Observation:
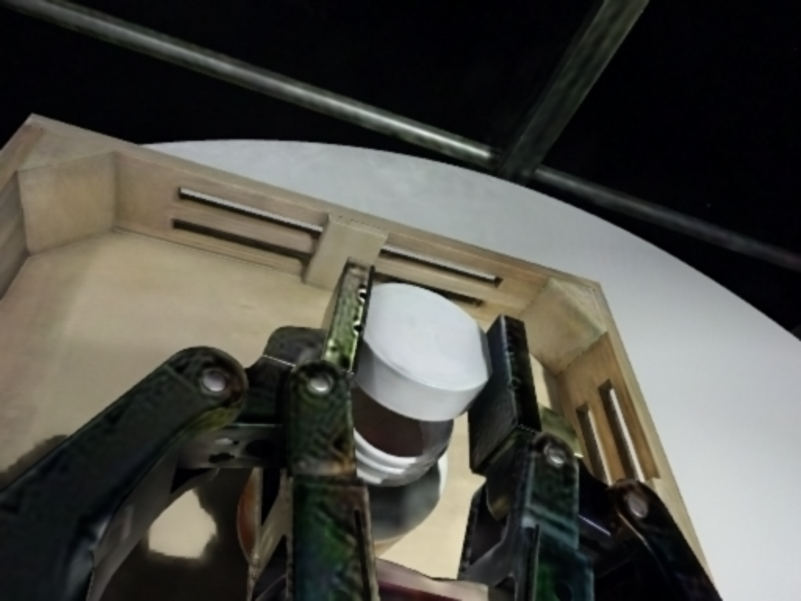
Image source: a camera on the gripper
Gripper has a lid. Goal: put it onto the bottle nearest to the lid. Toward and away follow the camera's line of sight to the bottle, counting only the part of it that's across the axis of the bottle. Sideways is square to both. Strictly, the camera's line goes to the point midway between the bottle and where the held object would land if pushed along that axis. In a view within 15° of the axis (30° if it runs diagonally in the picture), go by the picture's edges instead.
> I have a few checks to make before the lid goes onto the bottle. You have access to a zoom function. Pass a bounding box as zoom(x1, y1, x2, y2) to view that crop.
zoom(280, 220, 560, 500)
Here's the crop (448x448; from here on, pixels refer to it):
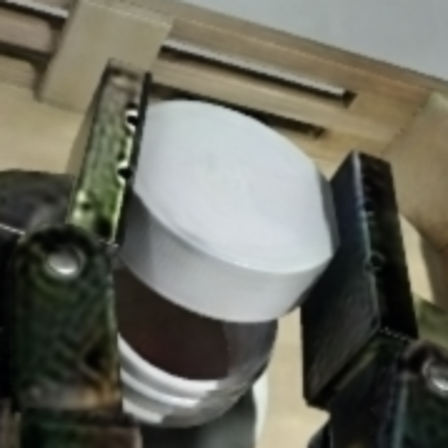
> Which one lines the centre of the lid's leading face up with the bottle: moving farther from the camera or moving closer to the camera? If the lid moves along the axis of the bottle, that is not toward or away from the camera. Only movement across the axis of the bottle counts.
Closer
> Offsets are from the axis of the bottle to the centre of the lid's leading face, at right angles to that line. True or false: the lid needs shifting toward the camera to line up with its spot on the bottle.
True
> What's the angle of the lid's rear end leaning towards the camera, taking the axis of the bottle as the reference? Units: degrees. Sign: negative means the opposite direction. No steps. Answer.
-10
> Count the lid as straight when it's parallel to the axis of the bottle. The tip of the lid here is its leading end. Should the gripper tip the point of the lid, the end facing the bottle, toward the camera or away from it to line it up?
Away from it
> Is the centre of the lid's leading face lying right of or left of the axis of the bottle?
Left
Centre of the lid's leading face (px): [206, 227]
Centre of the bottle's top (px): [188, 292]
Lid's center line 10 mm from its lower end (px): [230, 184]
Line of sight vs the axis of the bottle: 38°
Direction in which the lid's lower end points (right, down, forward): [-0.38, 0.76, 0.54]
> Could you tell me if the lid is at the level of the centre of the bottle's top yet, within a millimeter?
No
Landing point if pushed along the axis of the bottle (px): [182, 261]
